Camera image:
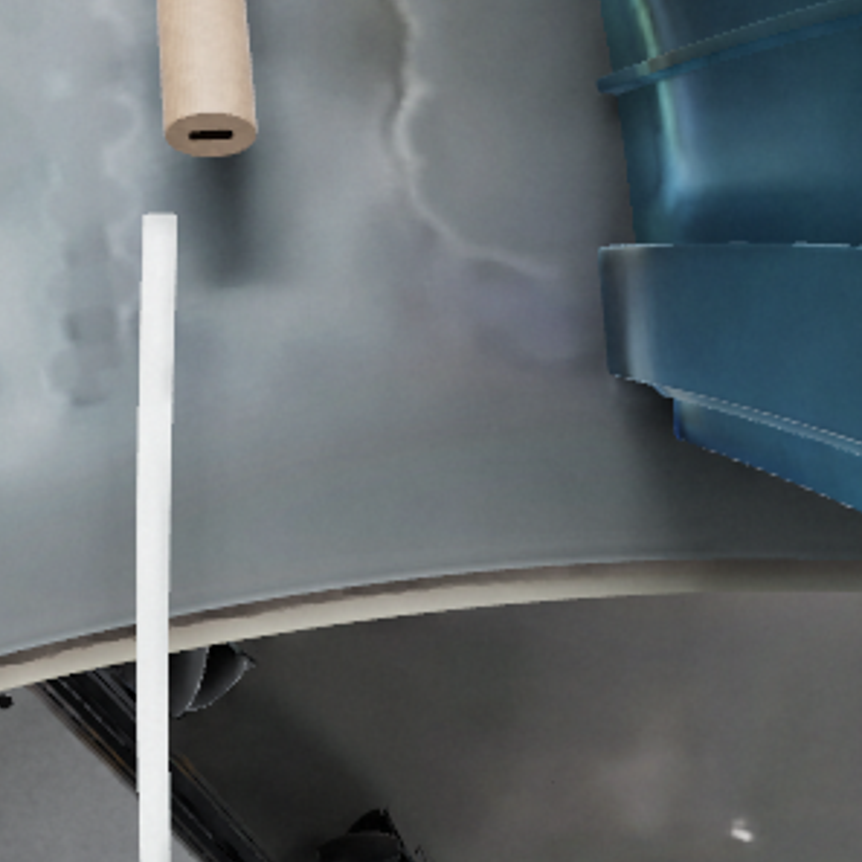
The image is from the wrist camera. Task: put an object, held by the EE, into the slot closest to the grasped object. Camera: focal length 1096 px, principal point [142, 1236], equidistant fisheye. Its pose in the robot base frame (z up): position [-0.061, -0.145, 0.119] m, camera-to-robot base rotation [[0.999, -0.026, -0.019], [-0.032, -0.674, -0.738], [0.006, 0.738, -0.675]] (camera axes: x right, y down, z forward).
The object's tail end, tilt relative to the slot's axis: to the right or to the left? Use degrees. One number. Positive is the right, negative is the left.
-2
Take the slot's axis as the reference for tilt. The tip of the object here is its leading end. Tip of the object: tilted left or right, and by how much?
Right by 2°
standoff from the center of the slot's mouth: 0.0150 m
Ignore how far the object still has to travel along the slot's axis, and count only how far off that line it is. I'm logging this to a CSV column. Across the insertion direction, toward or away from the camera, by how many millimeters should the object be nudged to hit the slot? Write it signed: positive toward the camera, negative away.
-4.8
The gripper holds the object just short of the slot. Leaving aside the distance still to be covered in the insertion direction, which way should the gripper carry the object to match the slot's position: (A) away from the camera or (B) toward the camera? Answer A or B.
A
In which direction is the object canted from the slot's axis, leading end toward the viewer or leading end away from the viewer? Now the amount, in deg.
toward, 16°
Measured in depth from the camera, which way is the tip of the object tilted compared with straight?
Toward the camera
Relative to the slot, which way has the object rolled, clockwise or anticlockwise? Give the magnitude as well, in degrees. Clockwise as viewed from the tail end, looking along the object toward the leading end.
Hard to tell from this view: probably between 5° clockwise and 30° anticlockwise. A closer look or another angle would help.
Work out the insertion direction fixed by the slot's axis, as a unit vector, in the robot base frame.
[0.00, 0.90, -0.43]
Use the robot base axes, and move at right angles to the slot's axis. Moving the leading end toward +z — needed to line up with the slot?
no
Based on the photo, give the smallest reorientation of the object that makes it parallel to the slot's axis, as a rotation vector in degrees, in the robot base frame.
[-16, 1, 1]
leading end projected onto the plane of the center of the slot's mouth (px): [155, 114]
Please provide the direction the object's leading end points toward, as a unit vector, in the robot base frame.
[0.02, 0.98, -0.17]
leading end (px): [160, 215]
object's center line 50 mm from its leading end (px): [164, 640]
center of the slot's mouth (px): [210, 135]
